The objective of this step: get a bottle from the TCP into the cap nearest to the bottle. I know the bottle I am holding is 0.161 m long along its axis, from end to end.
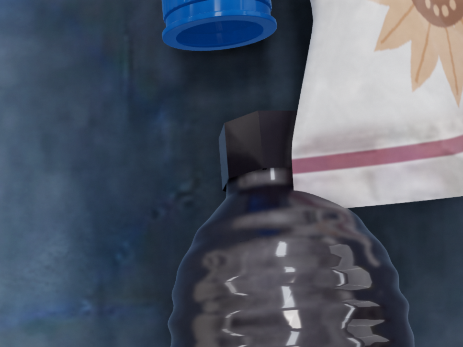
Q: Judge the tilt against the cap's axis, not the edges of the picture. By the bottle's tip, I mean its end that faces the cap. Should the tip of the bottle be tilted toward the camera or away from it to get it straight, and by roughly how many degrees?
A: Toward the camera, 18°

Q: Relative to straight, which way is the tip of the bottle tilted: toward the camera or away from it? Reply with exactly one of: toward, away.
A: away

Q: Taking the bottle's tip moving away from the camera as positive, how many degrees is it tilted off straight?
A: 18°

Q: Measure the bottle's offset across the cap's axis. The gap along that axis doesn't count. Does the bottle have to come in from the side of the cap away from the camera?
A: No

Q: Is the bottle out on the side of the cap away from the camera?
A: No

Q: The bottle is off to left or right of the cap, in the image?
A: Right

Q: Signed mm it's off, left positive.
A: -9.9 mm
